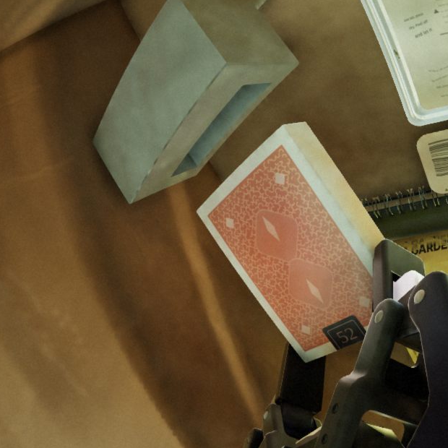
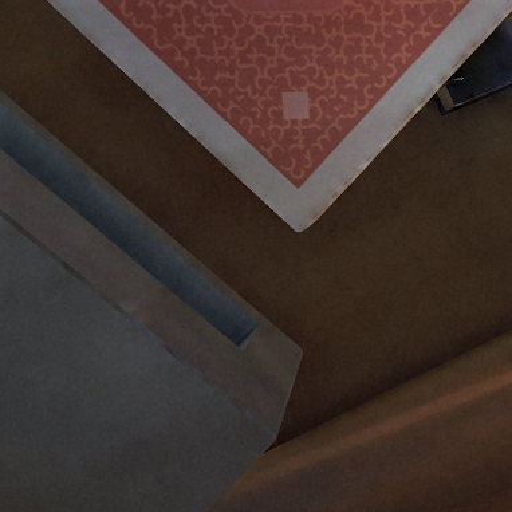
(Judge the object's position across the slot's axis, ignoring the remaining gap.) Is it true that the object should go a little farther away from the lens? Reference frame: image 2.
Yes
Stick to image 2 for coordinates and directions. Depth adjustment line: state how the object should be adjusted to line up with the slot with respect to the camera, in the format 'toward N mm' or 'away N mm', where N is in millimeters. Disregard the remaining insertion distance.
away 3.0 mm
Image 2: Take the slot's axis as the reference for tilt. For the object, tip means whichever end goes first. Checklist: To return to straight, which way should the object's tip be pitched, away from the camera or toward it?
The tip should be pitched 2° toward the camera.
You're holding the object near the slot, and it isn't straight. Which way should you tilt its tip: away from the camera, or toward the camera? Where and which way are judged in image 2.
toward
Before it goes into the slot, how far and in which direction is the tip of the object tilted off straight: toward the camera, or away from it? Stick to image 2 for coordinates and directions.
2° away from the camera
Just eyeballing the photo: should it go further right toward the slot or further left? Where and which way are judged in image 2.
It should go further right.
